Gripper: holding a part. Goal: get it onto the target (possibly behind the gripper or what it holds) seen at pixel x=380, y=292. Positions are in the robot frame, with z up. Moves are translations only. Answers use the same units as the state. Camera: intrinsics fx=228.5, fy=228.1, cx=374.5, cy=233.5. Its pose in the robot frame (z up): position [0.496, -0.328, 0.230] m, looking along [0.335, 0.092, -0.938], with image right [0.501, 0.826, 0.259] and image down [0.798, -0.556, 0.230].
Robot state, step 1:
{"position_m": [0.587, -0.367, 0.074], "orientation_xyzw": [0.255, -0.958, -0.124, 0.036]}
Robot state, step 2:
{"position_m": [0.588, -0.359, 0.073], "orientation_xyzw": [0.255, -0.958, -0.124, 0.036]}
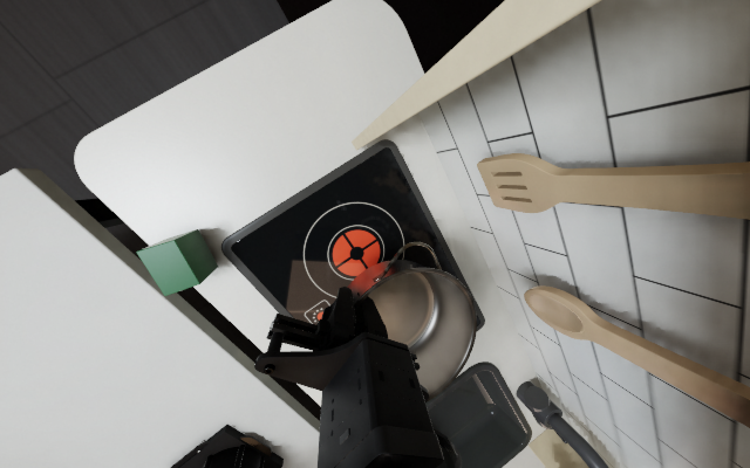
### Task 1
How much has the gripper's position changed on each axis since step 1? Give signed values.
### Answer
[0.001, 0.008, -0.001]

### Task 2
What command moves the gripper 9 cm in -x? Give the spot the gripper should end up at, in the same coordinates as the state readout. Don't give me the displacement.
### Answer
[0.498, -0.359, 0.073]
